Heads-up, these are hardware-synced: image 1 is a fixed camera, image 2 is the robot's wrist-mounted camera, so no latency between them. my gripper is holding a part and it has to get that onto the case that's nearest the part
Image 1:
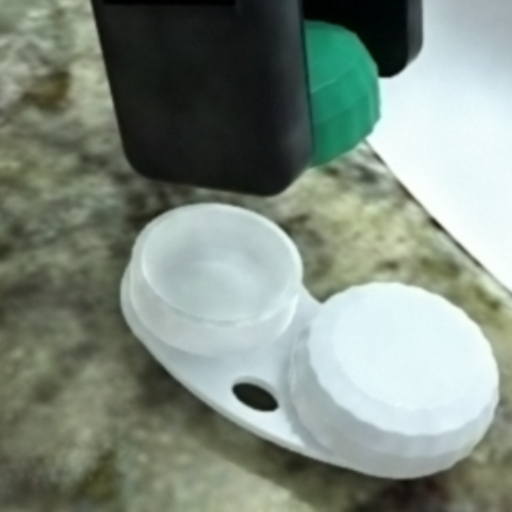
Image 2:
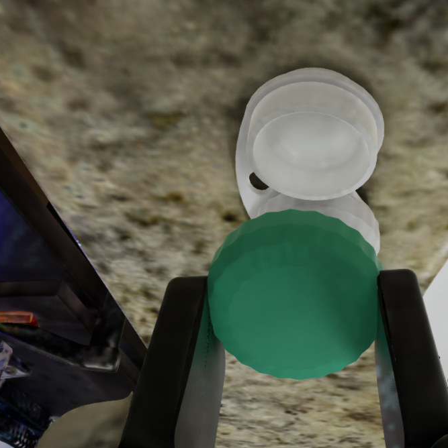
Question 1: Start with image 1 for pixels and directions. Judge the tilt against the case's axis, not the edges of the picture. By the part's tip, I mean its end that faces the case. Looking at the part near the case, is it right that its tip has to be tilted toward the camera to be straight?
No

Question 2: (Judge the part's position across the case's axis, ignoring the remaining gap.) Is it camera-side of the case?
Yes.

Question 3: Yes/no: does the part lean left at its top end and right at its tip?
yes

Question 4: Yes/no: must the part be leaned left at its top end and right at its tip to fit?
no

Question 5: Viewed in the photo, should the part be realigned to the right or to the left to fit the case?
Left
